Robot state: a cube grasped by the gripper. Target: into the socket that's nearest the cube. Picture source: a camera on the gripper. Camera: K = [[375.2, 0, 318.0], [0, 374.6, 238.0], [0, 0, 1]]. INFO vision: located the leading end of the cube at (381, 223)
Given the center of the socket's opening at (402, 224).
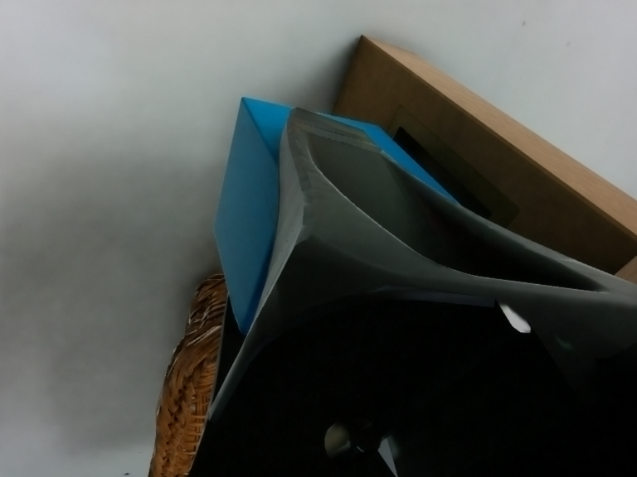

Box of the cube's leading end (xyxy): [330, 125, 463, 326]
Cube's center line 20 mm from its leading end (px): (330, 219)
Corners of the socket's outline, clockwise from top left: (399, 125), (492, 213), (404, 326), (346, 231)
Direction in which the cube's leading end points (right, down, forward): [0.88, 0.04, 0.47]
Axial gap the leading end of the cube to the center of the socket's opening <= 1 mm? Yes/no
No
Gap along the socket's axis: 13.5 mm
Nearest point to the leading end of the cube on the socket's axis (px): (372, 223)
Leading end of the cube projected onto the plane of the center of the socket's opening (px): (411, 224)
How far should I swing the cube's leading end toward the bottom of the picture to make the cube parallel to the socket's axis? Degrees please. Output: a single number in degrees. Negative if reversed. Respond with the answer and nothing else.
-1
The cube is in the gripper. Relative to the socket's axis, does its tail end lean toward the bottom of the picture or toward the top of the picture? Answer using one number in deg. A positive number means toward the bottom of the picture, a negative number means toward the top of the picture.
-1
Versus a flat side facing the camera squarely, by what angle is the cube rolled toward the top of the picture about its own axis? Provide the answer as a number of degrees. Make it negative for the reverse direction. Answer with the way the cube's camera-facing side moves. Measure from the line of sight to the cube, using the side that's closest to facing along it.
-35
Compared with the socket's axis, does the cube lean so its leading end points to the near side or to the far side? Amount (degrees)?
1° to the near side
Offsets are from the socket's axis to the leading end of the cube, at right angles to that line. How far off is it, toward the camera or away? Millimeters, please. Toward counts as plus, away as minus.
+4.8 mm
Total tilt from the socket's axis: 1°
